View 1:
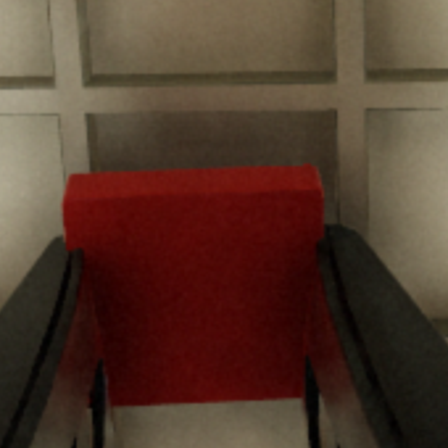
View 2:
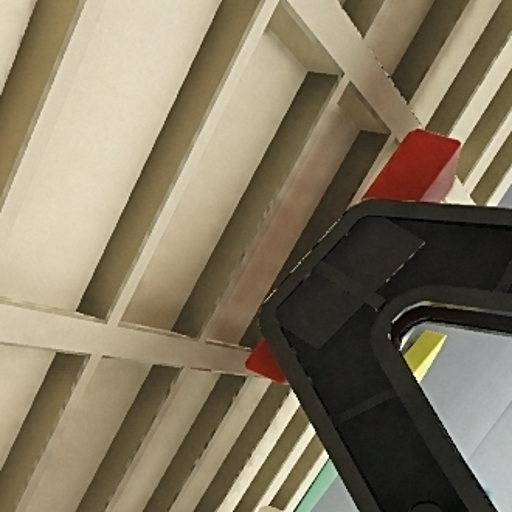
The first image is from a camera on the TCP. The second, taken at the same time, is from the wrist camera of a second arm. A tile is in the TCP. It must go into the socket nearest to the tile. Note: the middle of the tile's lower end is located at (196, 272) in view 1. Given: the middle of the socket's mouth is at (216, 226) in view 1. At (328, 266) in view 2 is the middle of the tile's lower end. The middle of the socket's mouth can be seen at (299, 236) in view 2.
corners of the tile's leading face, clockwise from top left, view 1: (66, 171), (318, 161), (315, 365), (83, 376)
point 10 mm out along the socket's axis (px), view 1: (206, 276)
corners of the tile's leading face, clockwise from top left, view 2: (413, 124), (412, 170), (265, 372), (241, 367)
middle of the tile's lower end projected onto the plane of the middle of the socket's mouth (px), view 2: (283, 256)
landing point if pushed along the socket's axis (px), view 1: (201, 247)

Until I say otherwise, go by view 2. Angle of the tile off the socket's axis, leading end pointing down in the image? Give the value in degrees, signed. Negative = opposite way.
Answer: -6.3

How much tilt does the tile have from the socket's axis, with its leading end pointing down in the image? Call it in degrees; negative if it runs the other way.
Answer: -6.3

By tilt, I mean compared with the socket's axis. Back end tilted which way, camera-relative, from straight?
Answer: Away from the camera.

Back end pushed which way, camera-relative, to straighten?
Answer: Toward the camera.

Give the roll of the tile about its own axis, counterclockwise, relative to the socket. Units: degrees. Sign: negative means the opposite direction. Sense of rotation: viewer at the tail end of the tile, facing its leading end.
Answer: -1.7

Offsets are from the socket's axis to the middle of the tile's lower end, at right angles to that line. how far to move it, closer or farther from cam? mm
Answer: farther, 1.9 mm

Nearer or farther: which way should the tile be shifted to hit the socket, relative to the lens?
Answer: Farther
